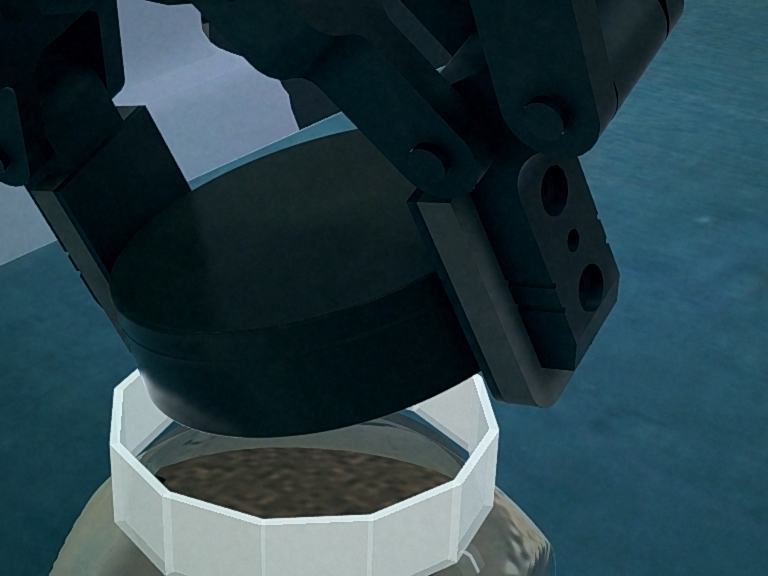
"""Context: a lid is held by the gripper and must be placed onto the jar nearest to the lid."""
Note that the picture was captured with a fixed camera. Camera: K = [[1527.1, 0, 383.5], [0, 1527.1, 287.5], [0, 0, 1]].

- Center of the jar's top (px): [303, 408]
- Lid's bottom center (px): [349, 313]
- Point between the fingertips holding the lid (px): [354, 337]
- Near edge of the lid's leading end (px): [349, 428]
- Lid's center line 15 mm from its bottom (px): [321, 227]
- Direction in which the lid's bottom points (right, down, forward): [0.27, 0.86, 0.44]
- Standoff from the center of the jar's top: 11.3 mm
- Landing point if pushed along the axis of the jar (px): [348, 377]
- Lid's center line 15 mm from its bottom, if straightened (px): [352, 224]

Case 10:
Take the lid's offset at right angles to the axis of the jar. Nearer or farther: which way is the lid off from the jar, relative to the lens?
Farther

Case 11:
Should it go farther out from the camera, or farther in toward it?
Farther in toward the camera, 9.1 mm.

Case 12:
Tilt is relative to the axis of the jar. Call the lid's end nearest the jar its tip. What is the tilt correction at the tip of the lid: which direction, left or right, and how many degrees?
Left, 17°

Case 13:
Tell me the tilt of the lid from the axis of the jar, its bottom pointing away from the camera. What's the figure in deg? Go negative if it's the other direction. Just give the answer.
-1

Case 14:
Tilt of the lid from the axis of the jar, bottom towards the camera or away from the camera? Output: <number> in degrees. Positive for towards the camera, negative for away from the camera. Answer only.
1

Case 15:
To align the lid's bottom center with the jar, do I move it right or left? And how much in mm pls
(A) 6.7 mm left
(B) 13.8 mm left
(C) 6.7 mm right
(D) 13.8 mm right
A
